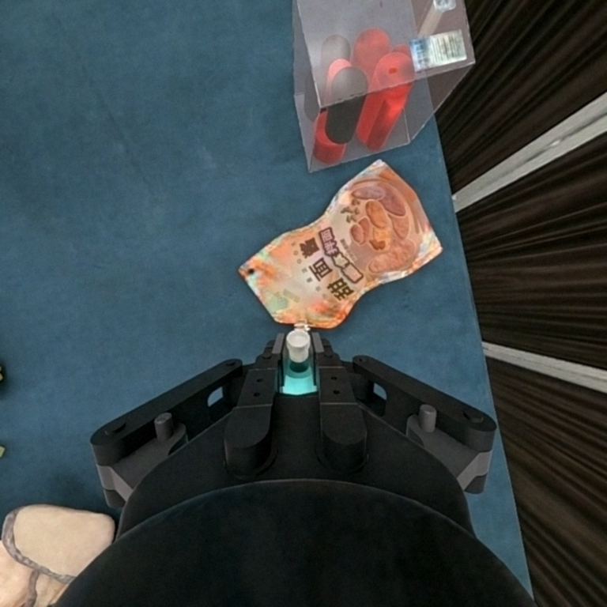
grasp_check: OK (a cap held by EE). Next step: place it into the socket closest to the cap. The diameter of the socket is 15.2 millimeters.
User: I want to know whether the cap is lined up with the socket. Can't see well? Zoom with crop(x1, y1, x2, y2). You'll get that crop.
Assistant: crop(250, 310, 350, 410)
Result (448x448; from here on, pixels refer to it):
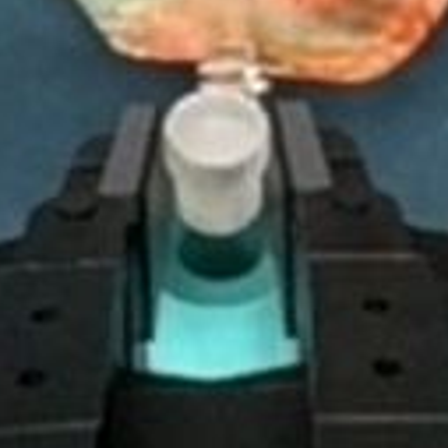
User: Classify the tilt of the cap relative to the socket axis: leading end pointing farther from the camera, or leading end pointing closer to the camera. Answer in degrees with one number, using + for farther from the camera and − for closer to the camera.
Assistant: 13
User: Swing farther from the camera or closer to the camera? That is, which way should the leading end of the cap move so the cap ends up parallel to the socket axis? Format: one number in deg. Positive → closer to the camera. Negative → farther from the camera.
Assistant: 13
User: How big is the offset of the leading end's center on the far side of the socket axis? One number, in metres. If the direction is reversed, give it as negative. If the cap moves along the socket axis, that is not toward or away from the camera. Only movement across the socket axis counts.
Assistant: 0.003
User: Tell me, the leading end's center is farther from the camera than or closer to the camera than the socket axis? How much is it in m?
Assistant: 0.003 m farther
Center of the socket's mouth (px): (220, 250)
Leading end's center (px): (218, 200)
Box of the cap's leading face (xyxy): [176, 167, 260, 236]
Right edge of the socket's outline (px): (264, 248)
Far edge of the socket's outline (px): (219, 220)
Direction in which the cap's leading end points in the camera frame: [0.01, 0.78, 0.62]
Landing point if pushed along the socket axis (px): (219, 237)
